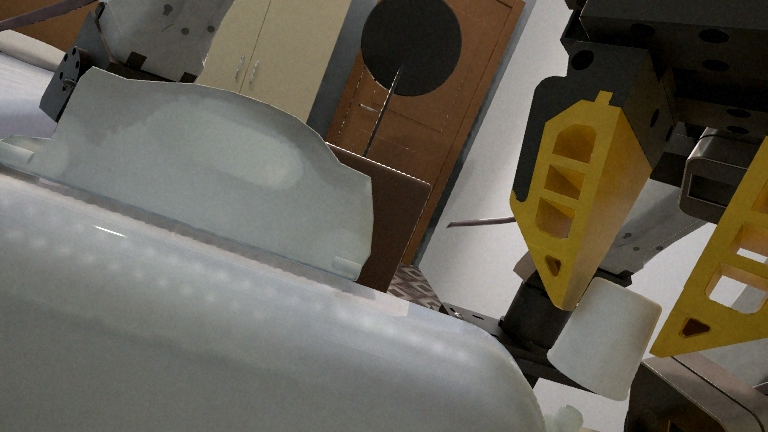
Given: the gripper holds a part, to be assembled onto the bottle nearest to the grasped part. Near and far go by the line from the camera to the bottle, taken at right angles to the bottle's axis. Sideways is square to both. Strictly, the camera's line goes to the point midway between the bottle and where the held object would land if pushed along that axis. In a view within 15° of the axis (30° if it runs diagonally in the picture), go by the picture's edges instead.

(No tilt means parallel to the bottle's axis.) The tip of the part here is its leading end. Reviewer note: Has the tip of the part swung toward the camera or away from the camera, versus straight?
The tip has swung 3° toward the camera.
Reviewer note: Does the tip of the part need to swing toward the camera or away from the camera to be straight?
The tip needs to swing 3° away from the camera.
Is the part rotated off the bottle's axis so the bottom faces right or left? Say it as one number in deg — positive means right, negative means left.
1
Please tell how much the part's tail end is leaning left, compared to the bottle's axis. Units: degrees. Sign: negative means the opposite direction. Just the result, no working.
1
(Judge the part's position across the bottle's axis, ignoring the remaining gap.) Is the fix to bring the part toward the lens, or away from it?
Toward the lens, 9 mm.
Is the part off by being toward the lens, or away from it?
Away from the lens, 9 mm.
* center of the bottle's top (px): (574, 410)
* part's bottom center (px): (584, 376)
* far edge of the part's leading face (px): (588, 369)
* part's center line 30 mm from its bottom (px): (627, 290)
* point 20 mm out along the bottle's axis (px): (605, 353)
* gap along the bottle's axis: 8 mm
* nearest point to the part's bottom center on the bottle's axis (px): (586, 387)
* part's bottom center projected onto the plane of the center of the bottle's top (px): (572, 398)
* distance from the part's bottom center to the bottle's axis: 9 mm
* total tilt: 4 deg
